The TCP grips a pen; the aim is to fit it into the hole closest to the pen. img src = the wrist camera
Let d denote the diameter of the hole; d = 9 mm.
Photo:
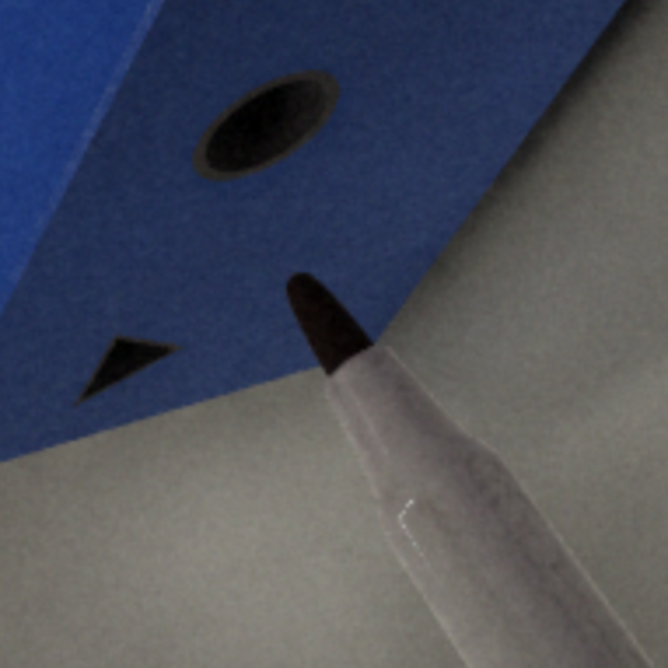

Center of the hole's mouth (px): (267, 126)
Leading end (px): (293, 276)
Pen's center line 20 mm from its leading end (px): (480, 551)
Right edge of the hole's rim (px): (325, 89)
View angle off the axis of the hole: 63 degrees
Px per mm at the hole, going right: 15.4
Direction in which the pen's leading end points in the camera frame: [-0.57, -0.75, 0.34]
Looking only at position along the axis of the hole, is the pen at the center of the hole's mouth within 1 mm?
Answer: No
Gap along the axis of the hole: 11.8 mm
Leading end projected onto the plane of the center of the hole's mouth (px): (200, 128)
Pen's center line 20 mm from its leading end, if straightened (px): (469, 554)
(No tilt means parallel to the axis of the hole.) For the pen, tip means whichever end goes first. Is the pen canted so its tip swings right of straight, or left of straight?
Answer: Left
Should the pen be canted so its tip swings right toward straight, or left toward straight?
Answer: Right
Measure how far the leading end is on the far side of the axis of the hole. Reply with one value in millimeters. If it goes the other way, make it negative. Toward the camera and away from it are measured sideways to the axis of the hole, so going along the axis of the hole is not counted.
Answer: -4.7
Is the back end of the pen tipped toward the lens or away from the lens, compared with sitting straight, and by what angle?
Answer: Away from the lens, 4°
